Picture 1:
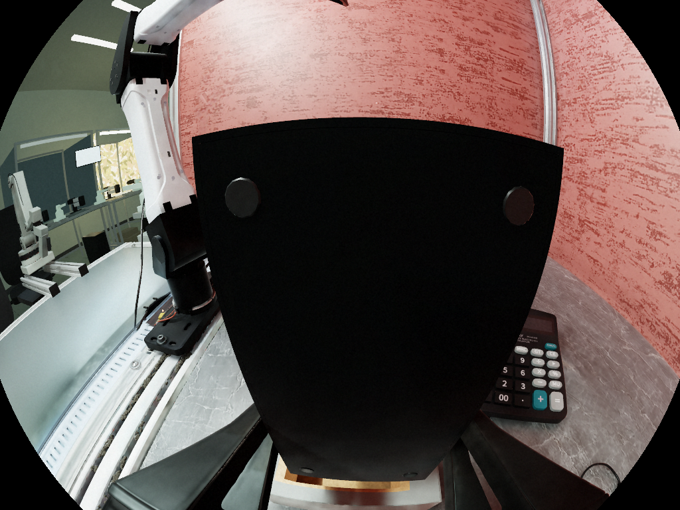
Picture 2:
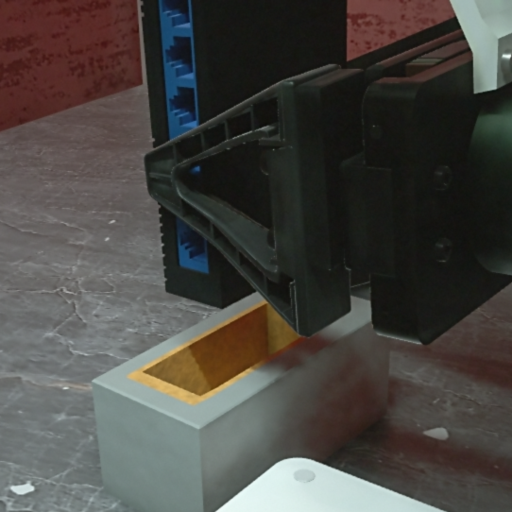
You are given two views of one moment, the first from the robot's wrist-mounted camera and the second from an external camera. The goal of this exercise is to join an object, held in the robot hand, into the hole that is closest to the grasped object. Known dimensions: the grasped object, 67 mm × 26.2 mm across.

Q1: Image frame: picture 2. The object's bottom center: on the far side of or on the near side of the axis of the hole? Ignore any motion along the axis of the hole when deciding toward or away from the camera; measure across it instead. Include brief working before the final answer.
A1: Picture 2: bottom at (258, 267), hole at (236, 345)
Picture 1: bottom at (359, 459), hole at (343, 467)
Let g be the gap along the axis, d the offset away from picture 2's camera, and s the offset to the right in picture 2
s ≈ 8.2 mm
In picture 2 it looks 27.0 mm out along the axis: 0.89 g + 0.46 d - 0.01 s = 27.0
In picture 1 it looks 8.2 mm across the axis (right is positive): 0.83 d + 0.56 s = 8.2
Solving: g = 28.2 mm, d = 4.3 mm
=> Far side
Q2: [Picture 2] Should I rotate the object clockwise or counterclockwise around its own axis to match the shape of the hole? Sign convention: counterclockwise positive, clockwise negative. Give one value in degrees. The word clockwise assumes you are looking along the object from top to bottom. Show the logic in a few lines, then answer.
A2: Across its bottom, its midline runs from (229, 259) to (287, 274)
Matched to the hole, that would run from (229, 259) to (288, 274)
So it's rolled about 0°
=> 0
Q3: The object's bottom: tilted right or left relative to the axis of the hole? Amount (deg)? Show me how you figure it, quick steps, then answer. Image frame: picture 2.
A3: Bottom at (258, 267)
50 mm back along its center line: (252, 123)
If it were straight, that would be at (255, 123)
The difference has a component of 3.0 px left
At about 3.14 px/mm, that's 3.0 / 3.14 = 1.0 mm
Its top leans asin(1.0 / 50) = 1° that way, so its bottom points right
=> 1° right
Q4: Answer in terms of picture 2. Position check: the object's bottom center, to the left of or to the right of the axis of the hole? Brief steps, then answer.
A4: Bottom at (258, 267), hole at (236, 345)
Gap along the axis ≈ 28.3 mm
Pushed straight in, it lands at (259, 339)
Its miss has a component of 23.0 px right
Scale that way ≈ 2.82 px/mm
Offset = 23.0 / 2.82 = 8.2 mm
=> Right
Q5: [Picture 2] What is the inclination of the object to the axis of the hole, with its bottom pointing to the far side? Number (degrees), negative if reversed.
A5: -1
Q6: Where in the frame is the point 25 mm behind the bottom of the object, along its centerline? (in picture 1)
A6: (361, 441)
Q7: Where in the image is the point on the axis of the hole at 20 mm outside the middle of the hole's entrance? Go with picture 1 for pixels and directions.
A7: (343, 458)
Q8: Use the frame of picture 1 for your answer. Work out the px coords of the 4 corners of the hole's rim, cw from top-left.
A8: (292, 442), (398, 449), (400, 488), (283, 479)
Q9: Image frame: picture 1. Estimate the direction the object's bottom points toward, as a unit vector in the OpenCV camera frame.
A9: [0.01, 0.92, 0.38]
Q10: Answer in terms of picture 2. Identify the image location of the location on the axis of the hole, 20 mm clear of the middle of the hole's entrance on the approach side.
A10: (235, 294)
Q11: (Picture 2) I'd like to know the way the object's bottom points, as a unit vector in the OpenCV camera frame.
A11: [0.11, 0.88, 0.45]
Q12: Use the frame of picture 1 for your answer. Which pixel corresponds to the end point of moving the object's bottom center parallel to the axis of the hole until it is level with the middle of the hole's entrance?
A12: (357, 473)
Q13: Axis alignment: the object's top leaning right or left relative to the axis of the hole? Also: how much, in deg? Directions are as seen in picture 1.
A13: 0°
